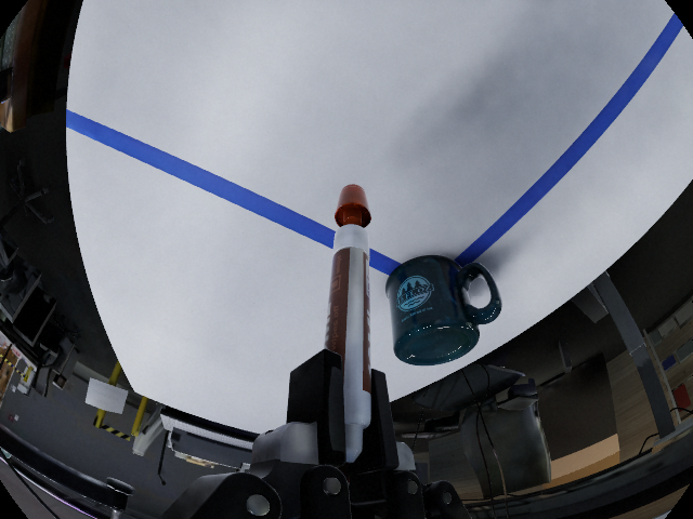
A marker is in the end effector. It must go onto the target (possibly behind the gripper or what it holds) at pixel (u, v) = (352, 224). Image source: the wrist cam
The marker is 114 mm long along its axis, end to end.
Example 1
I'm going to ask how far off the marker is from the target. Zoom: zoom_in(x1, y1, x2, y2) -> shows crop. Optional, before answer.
zoom_in(280, 190, 390, 300)
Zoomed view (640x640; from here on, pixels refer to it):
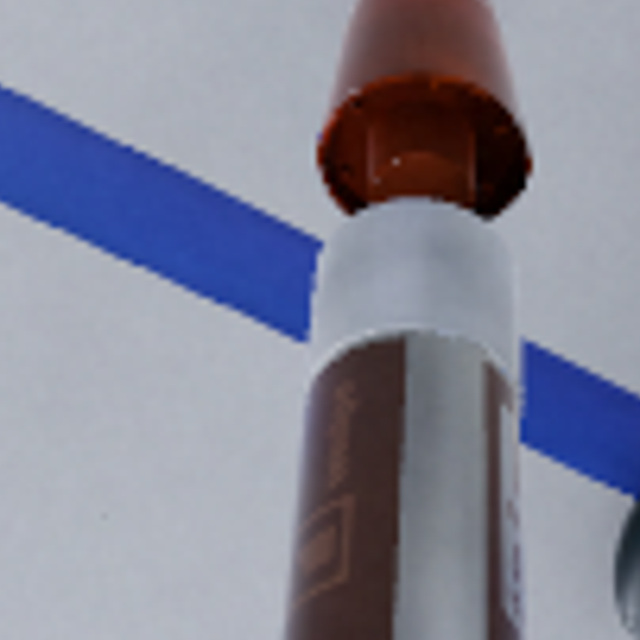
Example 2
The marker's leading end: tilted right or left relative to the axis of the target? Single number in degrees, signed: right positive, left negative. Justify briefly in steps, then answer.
Leading end at (417,277)
30 mm back along its center line: (406,536)
If it were straight, that would be at (412,532)
The difference has a component of 5.1 px left
At about 13.39 px/mm, that's 5.1 / 13.39 = 0.4 mm
Its tail end leans asin(0.4 / 30) = 1° that way, so its leading end points right
Answer: +1
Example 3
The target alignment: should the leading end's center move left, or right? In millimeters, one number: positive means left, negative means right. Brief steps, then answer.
Leading end at (417,277), target at (420,198)
Gap along the axis ≈ 0.7 mm
Pushed straight on, it lands at (417,272)
Its miss has a component of 1.9 px left
Scale that way ≈ 11.57 px/mm
Offset = 1.9 / 11.57 = 0.2 mm
Answer: -0.2
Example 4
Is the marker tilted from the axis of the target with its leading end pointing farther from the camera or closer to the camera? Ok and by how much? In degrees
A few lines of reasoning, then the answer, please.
If it were straight, the marker would be seen about 39° from end-on
It's seen about 40° from end-on
Its tail end leans 40 - 39 = 1° farther from the camera, so its leading end points closer to the camera
Answer: closer, 1 deg
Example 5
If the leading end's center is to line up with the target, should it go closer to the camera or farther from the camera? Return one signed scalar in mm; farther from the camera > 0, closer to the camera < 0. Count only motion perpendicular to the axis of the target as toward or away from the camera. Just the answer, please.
-8.2
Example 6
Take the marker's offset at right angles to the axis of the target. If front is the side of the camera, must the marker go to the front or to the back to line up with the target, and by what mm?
To the front, 8.2 mm.
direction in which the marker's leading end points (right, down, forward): [0.04, -0.70, 0.71]
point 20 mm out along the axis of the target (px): (417,355)
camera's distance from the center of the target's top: 14.1 cm
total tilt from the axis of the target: 1 deg
